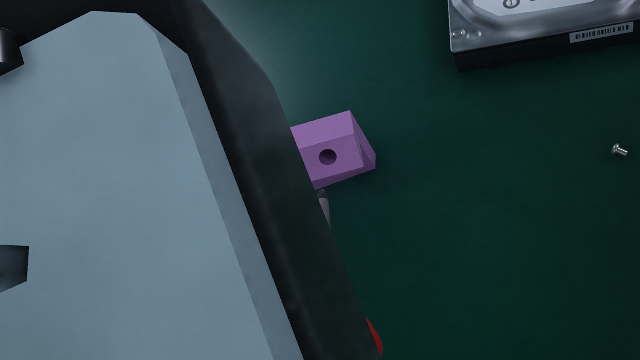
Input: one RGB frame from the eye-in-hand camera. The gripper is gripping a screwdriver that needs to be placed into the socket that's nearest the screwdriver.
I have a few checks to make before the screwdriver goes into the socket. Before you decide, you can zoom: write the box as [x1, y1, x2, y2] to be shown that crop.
[270, 110, 390, 230]
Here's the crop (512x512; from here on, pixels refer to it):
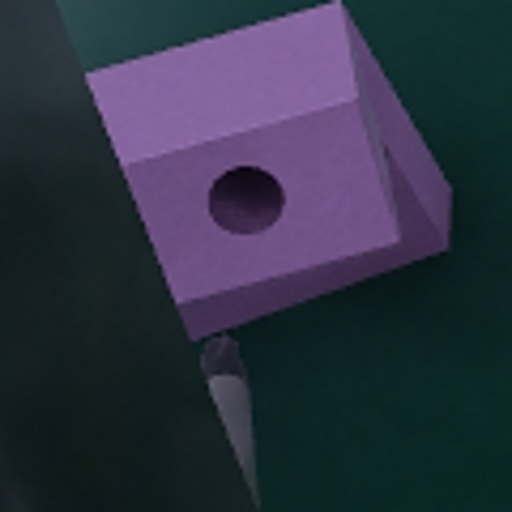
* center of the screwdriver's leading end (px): (221, 340)
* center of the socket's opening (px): (246, 200)
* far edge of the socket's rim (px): (248, 235)
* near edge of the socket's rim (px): (243, 165)
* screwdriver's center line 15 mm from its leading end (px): (224, 401)
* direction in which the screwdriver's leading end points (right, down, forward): [-0.01, -0.38, 0.93]
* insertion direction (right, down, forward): [-0.02, -0.47, 0.88]
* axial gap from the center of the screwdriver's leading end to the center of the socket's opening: 21.9 mm
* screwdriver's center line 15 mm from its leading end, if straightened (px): (226, 414)
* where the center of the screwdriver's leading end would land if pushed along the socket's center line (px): (216, 243)
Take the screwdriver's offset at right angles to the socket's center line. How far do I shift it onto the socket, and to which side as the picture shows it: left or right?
3.6 mm to the right
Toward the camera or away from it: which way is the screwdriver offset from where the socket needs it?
Away
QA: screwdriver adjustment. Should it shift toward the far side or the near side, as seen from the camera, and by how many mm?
Near side, 4.9 mm
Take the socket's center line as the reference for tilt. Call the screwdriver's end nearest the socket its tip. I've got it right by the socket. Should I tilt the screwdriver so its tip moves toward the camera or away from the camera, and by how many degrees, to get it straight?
Tip toward the camera, 6°
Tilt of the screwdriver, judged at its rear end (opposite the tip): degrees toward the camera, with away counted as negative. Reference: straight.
6°
